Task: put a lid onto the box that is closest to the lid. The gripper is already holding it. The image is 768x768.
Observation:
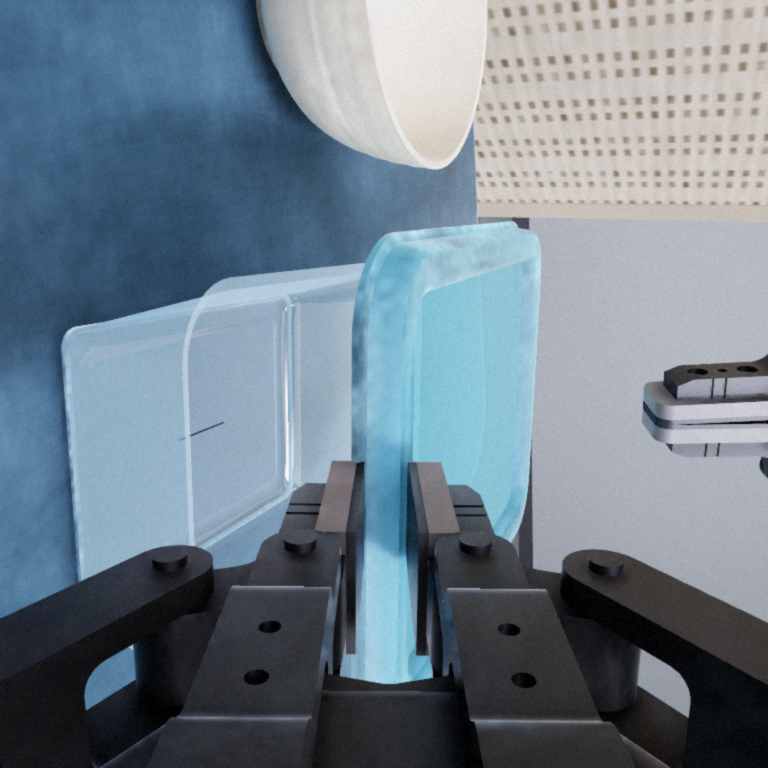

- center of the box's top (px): (334, 450)
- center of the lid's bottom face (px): (456, 427)
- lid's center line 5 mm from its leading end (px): (472, 429)
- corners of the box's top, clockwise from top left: (174, 281), (423, 255), (415, 536), (194, 759)
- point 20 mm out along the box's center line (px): (395, 459)
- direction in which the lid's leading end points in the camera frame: [-0.93, -0.10, 0.37]
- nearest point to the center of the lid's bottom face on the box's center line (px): (446, 467)
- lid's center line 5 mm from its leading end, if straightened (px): (472, 429)
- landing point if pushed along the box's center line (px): (346, 413)
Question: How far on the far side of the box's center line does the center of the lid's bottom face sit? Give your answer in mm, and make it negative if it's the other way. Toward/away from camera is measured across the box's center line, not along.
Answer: 4.1
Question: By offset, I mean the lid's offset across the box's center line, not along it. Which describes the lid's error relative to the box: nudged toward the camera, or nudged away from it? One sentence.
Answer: It's nudged away from the camera.
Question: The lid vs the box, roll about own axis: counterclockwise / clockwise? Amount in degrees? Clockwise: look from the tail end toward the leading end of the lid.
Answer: counterclockwise, 1 deg
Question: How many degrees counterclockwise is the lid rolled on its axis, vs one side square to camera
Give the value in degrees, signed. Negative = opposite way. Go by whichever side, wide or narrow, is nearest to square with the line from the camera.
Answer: 17
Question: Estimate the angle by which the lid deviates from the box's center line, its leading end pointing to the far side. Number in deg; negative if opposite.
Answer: -1
